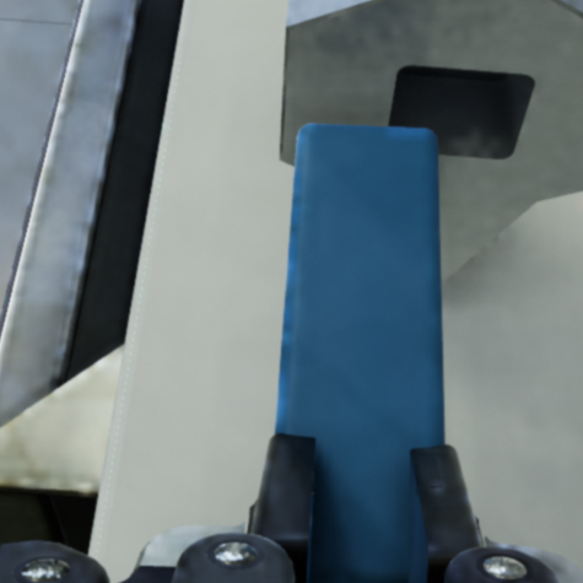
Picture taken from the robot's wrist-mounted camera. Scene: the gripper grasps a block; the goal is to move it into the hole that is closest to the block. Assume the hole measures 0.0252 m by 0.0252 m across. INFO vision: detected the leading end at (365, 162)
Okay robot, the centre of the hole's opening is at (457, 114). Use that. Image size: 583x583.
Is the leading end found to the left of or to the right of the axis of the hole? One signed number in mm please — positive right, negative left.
-16.8

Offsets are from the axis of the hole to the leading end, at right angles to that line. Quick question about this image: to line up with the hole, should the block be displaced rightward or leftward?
It should be displaced rightward.

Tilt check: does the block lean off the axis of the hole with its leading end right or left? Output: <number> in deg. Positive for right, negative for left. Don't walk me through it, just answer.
0

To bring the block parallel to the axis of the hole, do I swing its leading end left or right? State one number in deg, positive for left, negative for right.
0

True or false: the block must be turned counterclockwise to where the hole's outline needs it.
False

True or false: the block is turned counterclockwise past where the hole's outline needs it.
True

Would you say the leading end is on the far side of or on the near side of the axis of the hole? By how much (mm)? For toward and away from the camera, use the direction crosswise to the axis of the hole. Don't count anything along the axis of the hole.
Near side, 5.1 mm

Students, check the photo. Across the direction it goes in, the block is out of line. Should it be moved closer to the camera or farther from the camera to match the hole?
Farther
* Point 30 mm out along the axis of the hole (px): (461, 247)
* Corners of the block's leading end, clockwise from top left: (298, 117), (437, 123), (426, 203), (299, 198)

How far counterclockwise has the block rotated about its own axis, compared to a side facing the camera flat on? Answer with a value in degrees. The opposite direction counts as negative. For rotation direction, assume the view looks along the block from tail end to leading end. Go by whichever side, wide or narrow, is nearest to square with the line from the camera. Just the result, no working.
-1

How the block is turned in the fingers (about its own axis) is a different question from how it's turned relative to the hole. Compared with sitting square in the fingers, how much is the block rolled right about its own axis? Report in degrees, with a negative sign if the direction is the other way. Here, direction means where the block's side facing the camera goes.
-1
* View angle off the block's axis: 53 deg
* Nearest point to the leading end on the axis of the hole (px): (459, 180)
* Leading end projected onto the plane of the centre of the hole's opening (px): (367, 96)
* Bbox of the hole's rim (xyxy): [384, 64, 537, 160]
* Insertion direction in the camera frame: [0.04, -0.78, 0.62]
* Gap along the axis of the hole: 15.5 mm
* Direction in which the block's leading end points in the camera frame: [0.04, -0.78, 0.62]
